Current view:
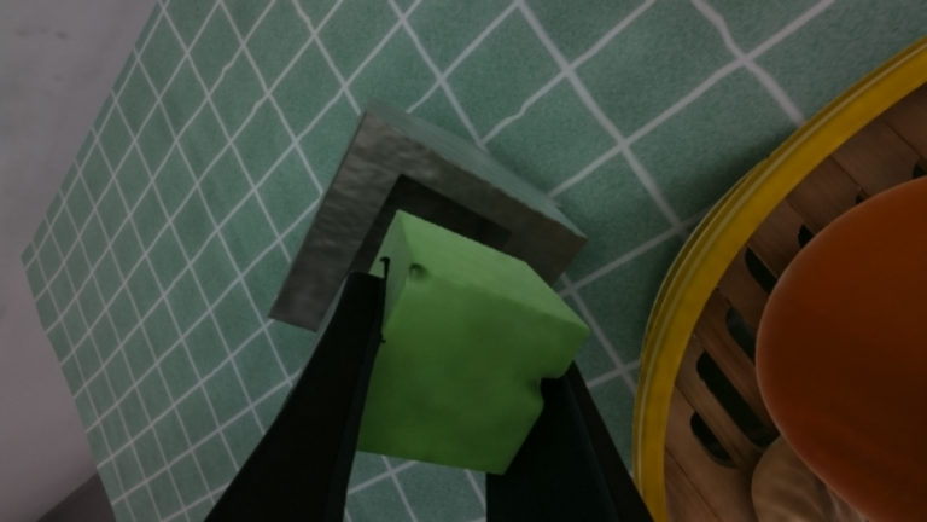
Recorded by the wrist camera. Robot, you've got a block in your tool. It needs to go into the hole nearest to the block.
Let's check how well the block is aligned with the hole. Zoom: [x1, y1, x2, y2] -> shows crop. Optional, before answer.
[150, 100, 570, 520]
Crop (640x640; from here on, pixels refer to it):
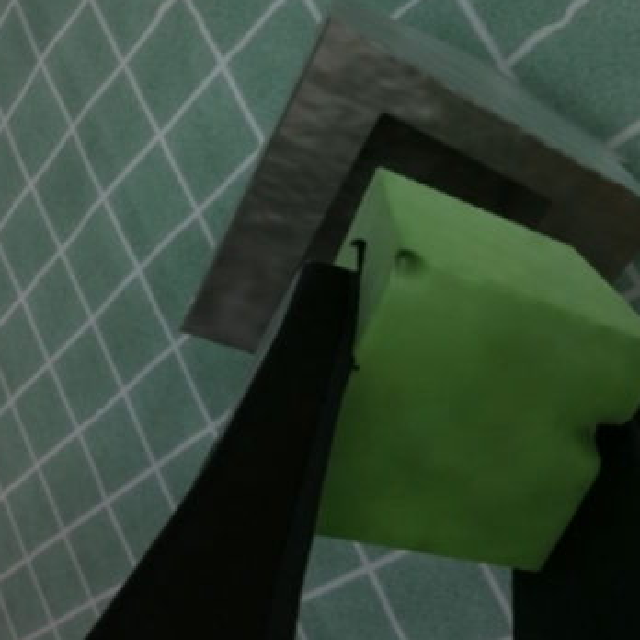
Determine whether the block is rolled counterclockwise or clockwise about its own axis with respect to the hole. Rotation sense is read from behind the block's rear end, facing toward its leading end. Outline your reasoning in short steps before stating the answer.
Across its leading end, its midline runs from [330, 270] to [526, 335]
Matched to the hole, that would run from [333, 264] to [523, 341]
So it's rolled about 4° counterclockwise
Answer: Counterclockwise
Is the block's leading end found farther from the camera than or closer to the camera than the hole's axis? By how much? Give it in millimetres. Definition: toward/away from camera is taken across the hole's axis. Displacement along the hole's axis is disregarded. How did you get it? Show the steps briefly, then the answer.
Leading end at [435, 305], hole at [424, 240]
Gap along the axis ≈ 23.6 mm
Pushed straight in, it lands at [420, 233]
Its miss has a component of 7.7 px closer to the camera
Scale that way ≈ 4.55 px/mm
Offset = 7.7 / 4.55 = 1.7 mm
Answer: 1.7 mm closer
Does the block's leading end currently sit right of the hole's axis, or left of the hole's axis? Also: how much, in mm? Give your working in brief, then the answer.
Leading end at [435, 305], hole at [424, 240]
Gap along the axis ≈ 23.6 mm
Pushed straight in, it lands at [420, 233]
Its miss has a component of 2.5 px left
Scale that way ≈ 5.23 px/mm
Offset = 2.5 / 5.23 = 0.5 mm
Answer: 0.5 mm left
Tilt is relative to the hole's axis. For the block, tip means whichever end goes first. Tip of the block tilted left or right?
Left
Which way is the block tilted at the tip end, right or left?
Left
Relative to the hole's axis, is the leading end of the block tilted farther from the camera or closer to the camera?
Farther
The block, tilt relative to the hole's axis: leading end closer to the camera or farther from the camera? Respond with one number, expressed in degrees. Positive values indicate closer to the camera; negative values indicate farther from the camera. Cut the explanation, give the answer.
-7
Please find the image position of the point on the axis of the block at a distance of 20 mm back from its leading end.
[463, 378]
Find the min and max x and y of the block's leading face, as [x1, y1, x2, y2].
[287, 163, 575, 418]
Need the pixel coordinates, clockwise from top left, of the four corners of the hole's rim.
[381, 109], [556, 202], [457, 342], [289, 279]
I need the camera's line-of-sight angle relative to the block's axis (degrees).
29
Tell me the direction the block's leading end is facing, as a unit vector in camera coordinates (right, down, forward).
[-0.24, -0.37, 0.90]
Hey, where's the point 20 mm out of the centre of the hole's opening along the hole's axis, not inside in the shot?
[437, 300]
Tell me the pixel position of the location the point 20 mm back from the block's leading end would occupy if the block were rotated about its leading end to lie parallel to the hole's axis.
[453, 396]
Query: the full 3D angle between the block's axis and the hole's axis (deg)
9
